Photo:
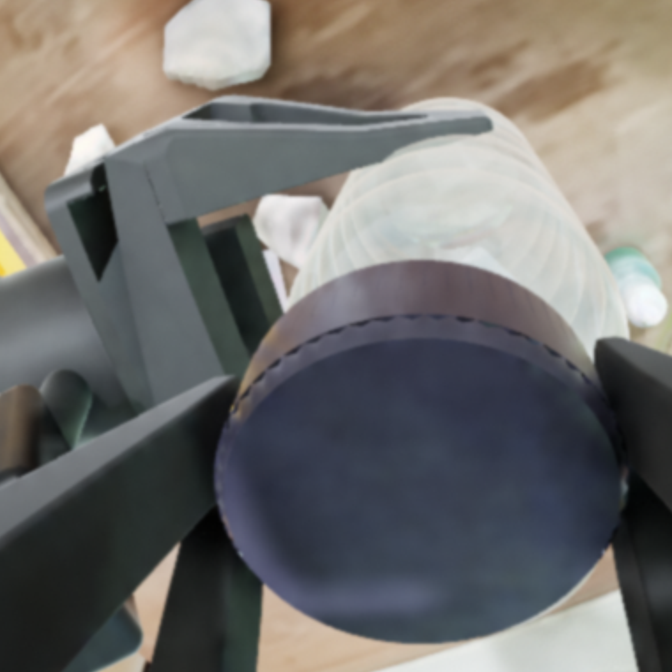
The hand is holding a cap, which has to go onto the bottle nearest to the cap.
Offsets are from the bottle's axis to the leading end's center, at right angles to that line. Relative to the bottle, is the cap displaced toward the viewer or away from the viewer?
Toward the viewer
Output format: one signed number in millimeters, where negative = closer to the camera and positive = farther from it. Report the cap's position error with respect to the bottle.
-19.2
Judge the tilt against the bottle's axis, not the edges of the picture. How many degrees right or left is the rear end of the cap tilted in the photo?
1.8° right.
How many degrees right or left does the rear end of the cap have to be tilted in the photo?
1.8° left.
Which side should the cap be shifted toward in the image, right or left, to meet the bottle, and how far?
Right, 4.8 mm
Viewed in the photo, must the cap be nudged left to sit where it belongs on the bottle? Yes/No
No
